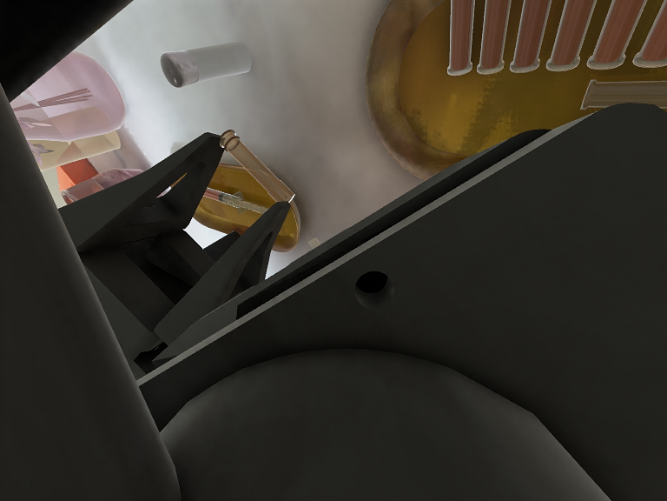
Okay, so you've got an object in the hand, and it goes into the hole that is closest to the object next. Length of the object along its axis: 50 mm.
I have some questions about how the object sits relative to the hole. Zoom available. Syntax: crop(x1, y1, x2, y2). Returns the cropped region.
crop(230, 160, 330, 260)
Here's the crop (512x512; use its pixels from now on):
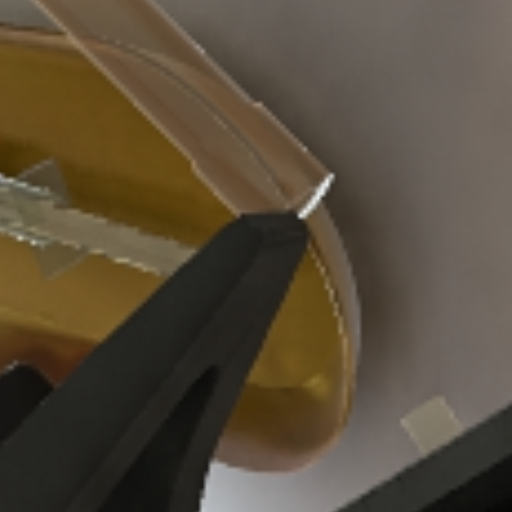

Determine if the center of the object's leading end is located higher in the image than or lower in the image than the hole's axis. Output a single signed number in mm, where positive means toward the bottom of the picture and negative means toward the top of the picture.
5.7

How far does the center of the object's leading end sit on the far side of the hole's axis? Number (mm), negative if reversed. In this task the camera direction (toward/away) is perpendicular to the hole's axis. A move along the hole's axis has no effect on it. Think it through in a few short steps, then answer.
Leading end at (419, 405), hole at (296, 206)
Gap along the axis ≈ 22.0 mm
Pushed straight in, it lands at (236, 236)
Its miss has a component of 23.5 px to the near side
Scale that way ≈ 2.38 px/mm
Offset = 23.5 / 2.38 = 9.9 mm
So: -9.9

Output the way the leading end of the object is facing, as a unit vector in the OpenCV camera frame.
[-0.52, -0.85, -0.09]

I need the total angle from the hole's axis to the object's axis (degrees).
16 degrees
